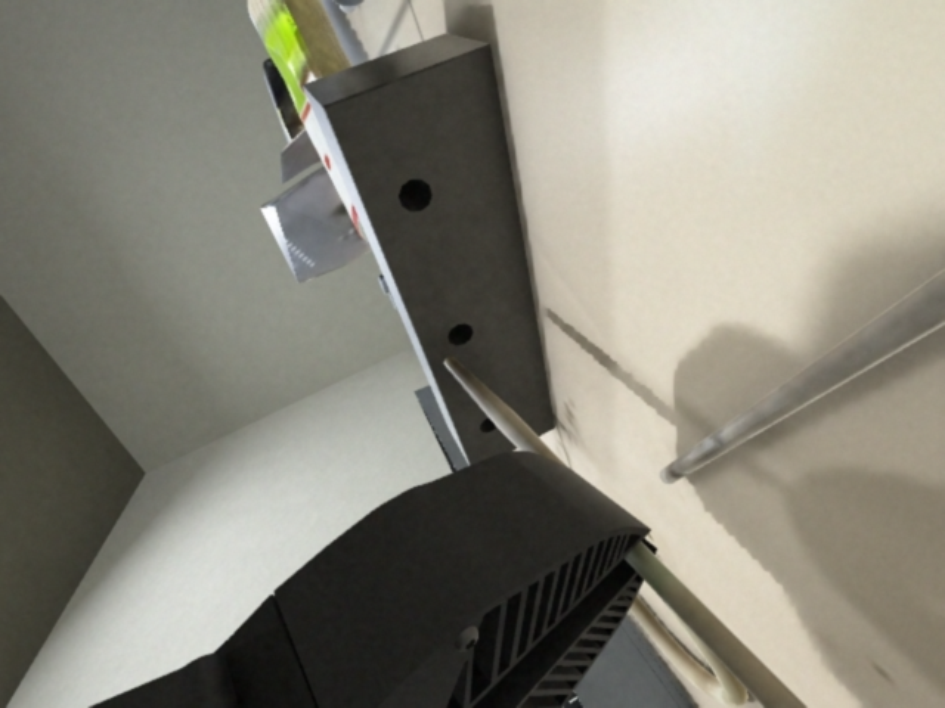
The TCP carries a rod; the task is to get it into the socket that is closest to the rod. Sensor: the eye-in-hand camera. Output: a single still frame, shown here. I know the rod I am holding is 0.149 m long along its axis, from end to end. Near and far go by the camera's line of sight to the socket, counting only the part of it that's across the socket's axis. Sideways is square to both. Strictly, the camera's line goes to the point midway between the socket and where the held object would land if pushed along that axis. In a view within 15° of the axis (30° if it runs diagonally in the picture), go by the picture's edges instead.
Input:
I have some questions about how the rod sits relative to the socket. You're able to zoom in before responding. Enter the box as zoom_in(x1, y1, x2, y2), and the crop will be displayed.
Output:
zoom_in(370, 280, 540, 450)
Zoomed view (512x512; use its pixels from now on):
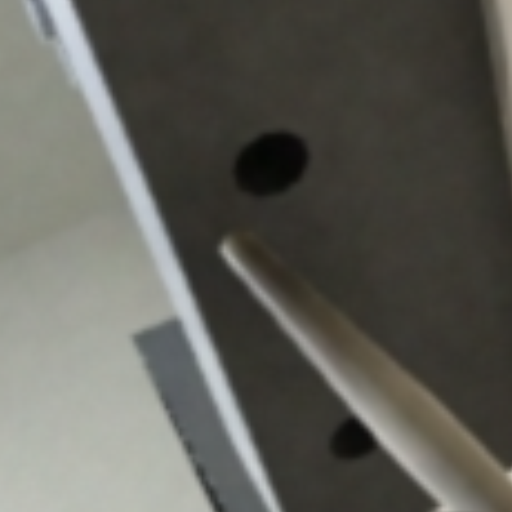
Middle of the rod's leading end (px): (237, 245)
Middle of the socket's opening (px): (271, 164)
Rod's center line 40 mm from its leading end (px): (426, 440)
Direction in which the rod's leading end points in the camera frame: [-0.47, -0.44, 0.77]
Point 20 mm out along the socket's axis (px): (346, 268)
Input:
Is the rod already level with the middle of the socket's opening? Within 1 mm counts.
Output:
No
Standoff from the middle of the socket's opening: 4 mm
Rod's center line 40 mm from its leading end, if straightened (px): (397, 492)
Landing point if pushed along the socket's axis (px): (225, 226)
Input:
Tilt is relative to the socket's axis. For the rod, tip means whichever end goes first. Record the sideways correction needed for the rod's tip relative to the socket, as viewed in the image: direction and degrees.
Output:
Right, 7°
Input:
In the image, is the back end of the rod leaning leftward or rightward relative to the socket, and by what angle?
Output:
Rightward, 7°
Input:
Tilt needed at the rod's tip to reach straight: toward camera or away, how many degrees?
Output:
Toward, 5°
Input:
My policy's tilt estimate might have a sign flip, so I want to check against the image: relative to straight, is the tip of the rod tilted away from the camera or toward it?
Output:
The tip is tilted away from the camera.
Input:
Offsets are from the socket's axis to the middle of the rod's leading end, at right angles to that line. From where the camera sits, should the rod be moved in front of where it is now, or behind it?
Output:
in front
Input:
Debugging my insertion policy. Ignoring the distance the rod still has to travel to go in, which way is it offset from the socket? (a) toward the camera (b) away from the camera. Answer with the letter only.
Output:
b
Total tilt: 9 deg
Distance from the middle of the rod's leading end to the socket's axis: 9 mm
